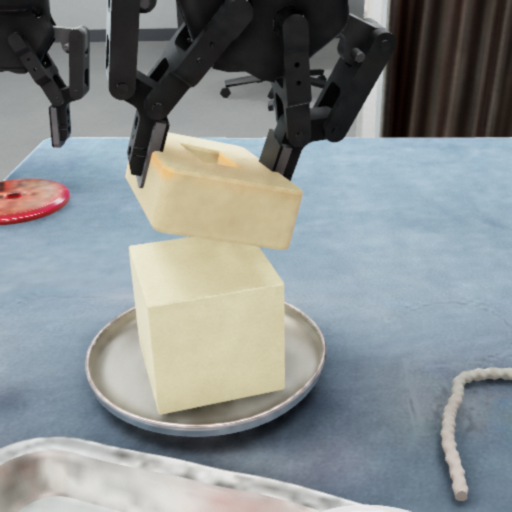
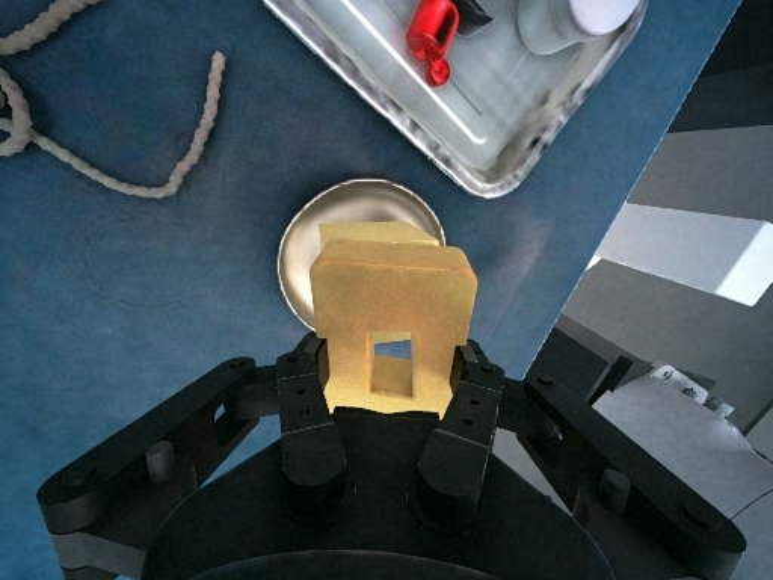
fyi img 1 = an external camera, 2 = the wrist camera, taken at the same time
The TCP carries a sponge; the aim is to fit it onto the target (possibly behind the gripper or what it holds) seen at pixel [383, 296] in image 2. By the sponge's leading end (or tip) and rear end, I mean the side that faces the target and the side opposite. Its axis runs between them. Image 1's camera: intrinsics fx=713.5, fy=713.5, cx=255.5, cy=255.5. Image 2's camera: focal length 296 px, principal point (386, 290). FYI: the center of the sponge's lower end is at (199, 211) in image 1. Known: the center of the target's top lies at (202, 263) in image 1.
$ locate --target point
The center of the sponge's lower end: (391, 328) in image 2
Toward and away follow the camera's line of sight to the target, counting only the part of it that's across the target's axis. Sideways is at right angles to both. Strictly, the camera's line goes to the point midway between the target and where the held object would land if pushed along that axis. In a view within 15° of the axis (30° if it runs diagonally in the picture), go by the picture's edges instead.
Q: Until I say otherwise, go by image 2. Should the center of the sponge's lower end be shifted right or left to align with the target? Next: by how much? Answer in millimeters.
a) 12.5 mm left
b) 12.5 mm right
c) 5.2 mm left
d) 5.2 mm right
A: d

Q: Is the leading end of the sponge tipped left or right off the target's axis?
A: Right

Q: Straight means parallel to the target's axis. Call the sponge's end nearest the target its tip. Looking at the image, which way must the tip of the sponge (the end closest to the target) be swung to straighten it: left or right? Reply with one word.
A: left

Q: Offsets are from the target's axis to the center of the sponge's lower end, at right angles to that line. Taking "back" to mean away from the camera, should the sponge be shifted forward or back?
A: forward
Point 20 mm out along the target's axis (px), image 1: (200, 229)
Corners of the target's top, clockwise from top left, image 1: (127, 245), (247, 227), (285, 283), (146, 306)
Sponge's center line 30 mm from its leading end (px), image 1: (212, 156)
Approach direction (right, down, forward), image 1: [0.02, 0.89, 0.46]
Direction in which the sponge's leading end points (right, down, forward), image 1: [-0.23, 0.93, 0.28]
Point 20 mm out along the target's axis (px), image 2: (391, 311)
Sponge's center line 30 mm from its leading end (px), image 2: (389, 366)
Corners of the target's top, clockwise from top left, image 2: (323, 244), (440, 239), (431, 337), (330, 350)
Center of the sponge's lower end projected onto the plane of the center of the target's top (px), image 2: (380, 307)
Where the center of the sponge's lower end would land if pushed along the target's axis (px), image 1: (202, 256)

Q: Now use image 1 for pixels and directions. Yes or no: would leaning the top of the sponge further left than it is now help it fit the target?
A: yes

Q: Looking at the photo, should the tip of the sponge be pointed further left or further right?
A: It should be pointed further right.
